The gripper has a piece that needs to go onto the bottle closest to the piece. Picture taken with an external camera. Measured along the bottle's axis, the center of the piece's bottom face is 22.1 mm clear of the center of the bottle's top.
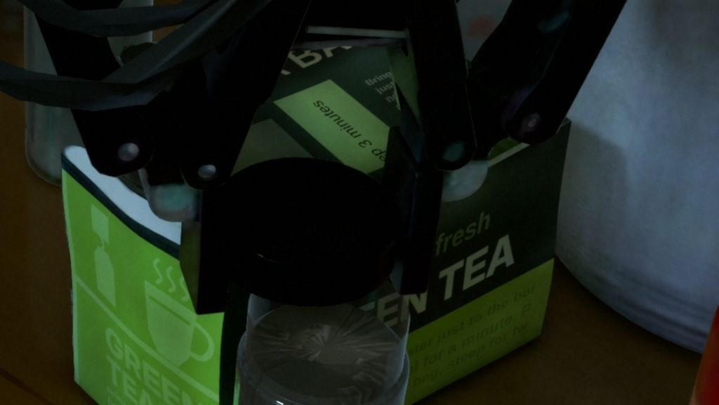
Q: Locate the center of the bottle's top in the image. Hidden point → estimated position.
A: (325, 347)

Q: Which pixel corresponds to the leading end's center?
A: (303, 248)

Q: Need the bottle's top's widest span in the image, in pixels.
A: 150 px

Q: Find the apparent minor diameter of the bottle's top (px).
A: 97 px

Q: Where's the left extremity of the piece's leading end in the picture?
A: (211, 238)

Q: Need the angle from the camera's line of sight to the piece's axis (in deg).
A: 53°

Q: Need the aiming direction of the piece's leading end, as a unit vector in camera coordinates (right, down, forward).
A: [-0.10, 0.81, 0.58]

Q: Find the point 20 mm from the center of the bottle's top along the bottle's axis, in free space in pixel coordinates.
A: (332, 284)

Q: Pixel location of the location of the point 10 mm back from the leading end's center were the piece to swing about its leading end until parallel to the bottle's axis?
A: (307, 216)

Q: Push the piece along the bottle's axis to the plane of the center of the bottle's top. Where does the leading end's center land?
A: (296, 318)

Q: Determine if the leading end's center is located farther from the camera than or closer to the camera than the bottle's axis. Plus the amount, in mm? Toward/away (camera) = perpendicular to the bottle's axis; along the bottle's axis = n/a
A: Farther, 9.9 mm

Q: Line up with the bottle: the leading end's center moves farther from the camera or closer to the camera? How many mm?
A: Closer, 9.9 mm
